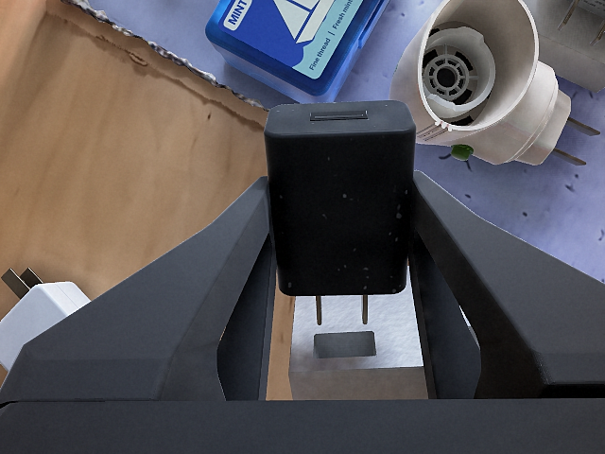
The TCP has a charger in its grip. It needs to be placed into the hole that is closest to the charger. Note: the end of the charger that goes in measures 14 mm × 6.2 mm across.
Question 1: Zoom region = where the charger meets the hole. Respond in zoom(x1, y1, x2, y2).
zoom(240, 160, 470, 390)
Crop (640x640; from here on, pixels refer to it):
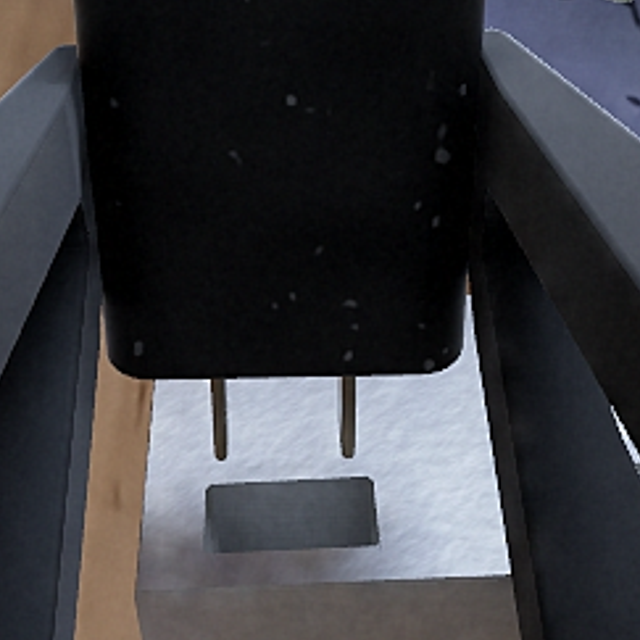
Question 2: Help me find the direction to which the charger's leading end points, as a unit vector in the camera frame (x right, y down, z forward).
[0.05, 0.85, 0.53]
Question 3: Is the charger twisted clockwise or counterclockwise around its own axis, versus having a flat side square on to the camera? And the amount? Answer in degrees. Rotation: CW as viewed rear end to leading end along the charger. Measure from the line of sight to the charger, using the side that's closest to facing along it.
1.1° counterclockwise
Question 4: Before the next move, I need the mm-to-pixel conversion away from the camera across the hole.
6.8
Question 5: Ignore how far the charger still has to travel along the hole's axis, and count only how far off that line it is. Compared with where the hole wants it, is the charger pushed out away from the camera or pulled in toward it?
Pulled in
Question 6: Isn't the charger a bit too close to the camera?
Yes
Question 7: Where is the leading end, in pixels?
(283, 441)
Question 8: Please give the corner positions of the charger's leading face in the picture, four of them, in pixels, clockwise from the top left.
(214, 421), (351, 419), (355, 460), (214, 463)
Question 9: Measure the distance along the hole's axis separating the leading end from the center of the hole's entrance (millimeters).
10.7
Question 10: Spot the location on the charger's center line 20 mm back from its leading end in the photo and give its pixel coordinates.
(281, 279)
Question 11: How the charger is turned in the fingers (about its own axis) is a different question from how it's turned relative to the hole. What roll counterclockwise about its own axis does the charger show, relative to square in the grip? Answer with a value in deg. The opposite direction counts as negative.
0.5
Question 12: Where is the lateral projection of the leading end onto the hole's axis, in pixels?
(282, 436)
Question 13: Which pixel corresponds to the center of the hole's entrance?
(289, 514)
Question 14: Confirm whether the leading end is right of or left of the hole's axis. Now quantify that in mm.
0.1 mm right
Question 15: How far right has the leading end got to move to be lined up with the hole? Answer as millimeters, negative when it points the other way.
-0.1
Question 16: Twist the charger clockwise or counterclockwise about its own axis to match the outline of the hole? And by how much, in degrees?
0.7° clockwise
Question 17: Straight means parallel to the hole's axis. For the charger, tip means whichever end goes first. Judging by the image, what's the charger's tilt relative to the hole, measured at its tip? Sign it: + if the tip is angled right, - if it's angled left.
-3.3°
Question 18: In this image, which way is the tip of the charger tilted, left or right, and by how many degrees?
Left, 3.3 degrees
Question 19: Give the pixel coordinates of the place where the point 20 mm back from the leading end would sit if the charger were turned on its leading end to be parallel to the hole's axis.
(268, 279)
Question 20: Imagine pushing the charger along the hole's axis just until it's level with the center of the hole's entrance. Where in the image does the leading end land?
(290, 518)
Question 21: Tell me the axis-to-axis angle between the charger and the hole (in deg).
3.3
